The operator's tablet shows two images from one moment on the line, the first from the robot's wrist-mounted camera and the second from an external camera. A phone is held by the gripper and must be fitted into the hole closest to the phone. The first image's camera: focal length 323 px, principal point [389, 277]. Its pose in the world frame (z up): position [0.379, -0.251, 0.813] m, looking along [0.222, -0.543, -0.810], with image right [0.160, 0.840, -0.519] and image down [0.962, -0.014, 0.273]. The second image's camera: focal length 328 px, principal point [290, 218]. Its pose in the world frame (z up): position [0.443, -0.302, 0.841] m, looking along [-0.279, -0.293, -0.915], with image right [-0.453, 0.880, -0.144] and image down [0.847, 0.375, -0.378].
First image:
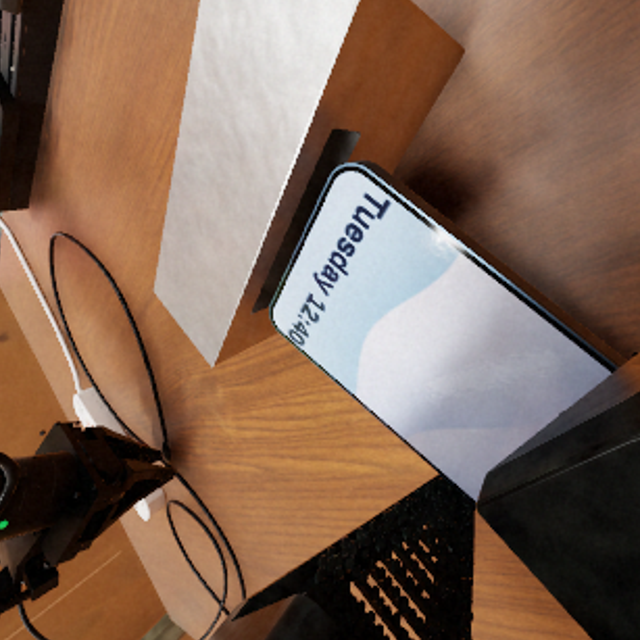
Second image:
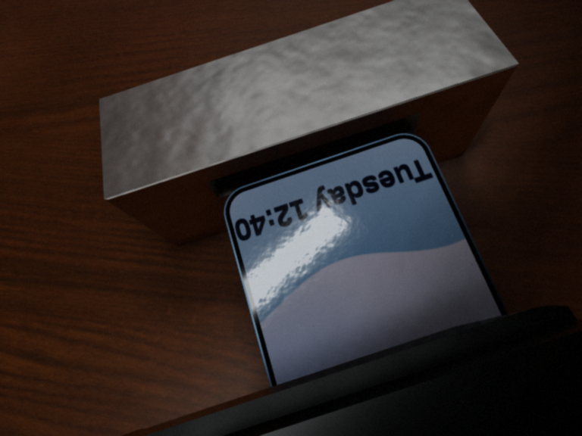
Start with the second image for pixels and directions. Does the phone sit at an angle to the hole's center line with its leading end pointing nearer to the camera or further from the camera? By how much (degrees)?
nearer, 9 degrees

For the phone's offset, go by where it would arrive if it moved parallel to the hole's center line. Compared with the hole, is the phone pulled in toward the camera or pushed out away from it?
Pulled in

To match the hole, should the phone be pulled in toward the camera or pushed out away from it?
Pushed out

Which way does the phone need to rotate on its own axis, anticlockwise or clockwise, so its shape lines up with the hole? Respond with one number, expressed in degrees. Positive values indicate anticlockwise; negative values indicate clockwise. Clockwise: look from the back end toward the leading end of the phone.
0

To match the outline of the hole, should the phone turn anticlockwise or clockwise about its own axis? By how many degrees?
0 degrees

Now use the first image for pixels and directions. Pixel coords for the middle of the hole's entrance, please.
[297, 237]

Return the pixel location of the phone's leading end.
[301, 246]

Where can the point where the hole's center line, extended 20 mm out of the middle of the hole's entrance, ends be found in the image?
[335, 277]

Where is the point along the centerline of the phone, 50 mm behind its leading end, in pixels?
[416, 342]

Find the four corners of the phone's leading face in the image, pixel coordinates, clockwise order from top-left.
[334, 161], [349, 159], [279, 302], [265, 312]

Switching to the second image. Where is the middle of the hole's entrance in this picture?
[314, 157]

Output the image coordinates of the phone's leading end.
[318, 164]

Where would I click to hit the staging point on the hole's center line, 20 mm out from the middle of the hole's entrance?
[330, 202]

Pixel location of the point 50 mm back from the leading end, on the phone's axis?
[367, 297]

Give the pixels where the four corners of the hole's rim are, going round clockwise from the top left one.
[205, 182], [420, 112], [413, 135], [218, 198]

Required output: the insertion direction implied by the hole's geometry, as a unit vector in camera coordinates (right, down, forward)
[-0.27, -0.87, 0.40]

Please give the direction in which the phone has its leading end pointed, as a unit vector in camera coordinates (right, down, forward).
[-0.30, -0.92, 0.26]

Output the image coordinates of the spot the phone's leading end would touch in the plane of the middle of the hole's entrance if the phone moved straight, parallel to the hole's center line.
[314, 154]

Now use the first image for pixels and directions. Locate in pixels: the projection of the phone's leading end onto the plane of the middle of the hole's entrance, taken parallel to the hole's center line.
[293, 237]
